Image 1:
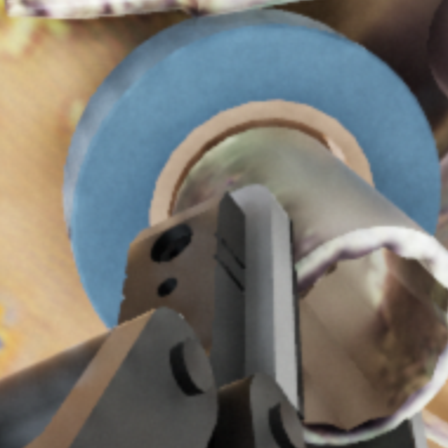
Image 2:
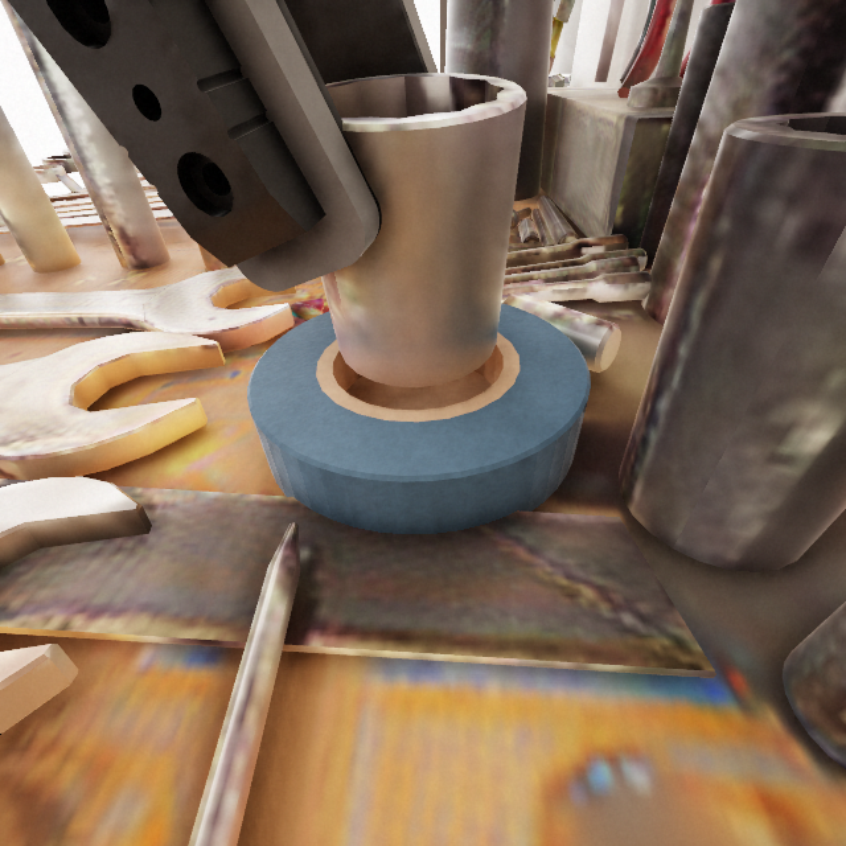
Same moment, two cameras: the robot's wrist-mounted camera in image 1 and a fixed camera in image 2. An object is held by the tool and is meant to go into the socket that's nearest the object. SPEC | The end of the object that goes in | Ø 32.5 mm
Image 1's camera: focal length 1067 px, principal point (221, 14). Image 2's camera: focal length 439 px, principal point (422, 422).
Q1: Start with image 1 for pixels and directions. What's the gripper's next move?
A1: Tilt the object's rear end 5° left and 5° up in the image, pivoting on its leading end. Shift the object 2.0 mm right and 1.7 mm down in the image. Then push it straight in.
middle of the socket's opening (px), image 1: (264, 213)
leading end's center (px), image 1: (260, 213)
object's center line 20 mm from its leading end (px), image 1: (306, 269)
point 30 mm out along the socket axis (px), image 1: (320, 287)
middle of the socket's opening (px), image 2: (417, 358)
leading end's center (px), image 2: (417, 335)
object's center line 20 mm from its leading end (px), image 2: (411, 238)
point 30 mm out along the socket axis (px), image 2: (410, 199)
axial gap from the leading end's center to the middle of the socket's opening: 4.0 mm
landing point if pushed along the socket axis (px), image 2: (418, 352)
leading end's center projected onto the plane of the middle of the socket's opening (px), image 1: (254, 205)
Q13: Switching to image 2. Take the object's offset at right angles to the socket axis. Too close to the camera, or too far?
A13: Too far.
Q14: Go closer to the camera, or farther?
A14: Closer.
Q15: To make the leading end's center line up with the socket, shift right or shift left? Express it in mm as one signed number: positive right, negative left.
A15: -0.2
